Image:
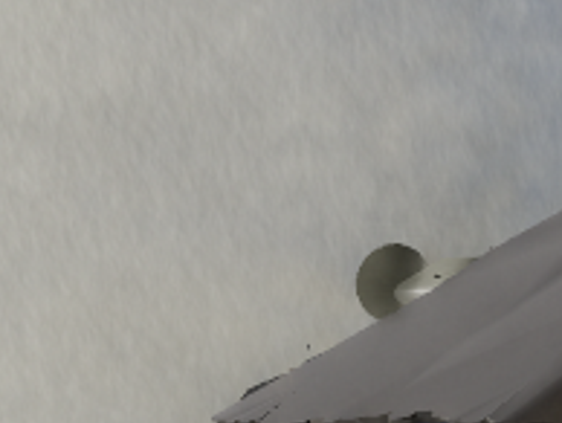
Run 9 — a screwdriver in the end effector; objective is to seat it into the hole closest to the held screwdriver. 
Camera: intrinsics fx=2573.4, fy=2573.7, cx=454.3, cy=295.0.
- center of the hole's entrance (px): (393, 282)
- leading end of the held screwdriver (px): (403, 292)
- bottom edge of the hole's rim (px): (393, 321)
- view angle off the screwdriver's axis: 20.8°
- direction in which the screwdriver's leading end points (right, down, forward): [-0.37, -0.01, 0.93]
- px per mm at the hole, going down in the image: 13.7
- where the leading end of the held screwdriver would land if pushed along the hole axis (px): (395, 287)
